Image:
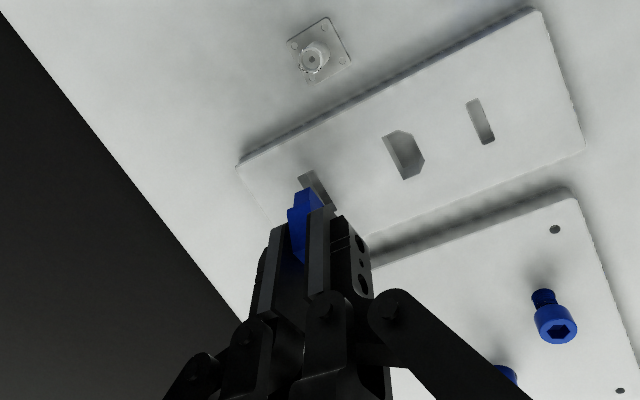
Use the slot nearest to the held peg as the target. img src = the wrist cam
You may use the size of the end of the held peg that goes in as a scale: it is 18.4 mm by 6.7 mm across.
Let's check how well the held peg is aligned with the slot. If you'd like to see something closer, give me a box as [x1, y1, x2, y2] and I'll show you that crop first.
[250, 130, 370, 250]
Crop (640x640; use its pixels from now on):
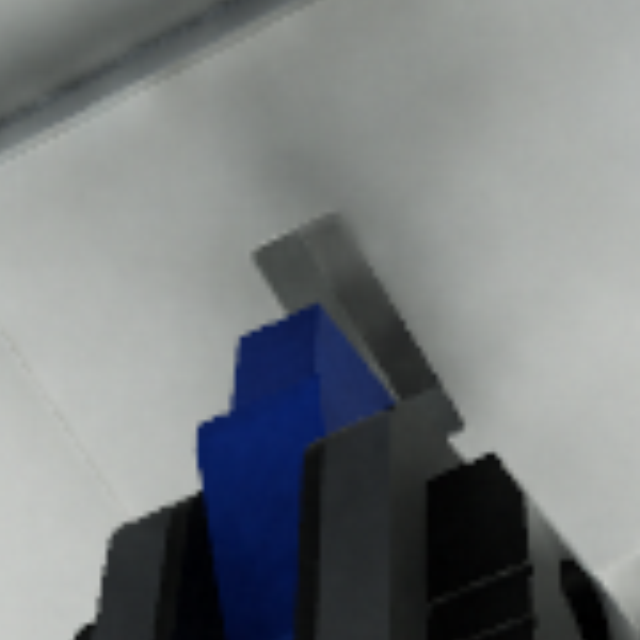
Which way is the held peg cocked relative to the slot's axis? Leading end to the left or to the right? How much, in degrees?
left, 11.5°
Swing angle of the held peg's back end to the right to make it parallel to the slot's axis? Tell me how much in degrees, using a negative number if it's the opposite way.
-11.5
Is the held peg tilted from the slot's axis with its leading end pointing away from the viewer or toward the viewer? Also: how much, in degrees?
toward, 11.7°
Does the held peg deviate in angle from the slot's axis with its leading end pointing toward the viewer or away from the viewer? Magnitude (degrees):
toward, 11.7°
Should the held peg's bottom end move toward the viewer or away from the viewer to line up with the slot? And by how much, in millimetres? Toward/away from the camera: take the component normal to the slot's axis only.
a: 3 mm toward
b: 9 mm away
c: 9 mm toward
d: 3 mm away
a
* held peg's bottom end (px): [345, 404]
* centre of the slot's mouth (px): [358, 341]
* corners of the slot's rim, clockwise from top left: [247, 252], [336, 210], [467, 428], [380, 466]
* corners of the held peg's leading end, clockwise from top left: [237, 337], [318, 302], [448, 468], [370, 499]
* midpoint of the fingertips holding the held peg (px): [335, 621]
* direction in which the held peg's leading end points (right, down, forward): [0.03, -0.67, 0.74]
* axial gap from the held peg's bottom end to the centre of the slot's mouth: 5 mm
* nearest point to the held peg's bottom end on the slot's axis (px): [348, 370]
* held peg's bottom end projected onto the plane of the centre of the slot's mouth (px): [356, 375]
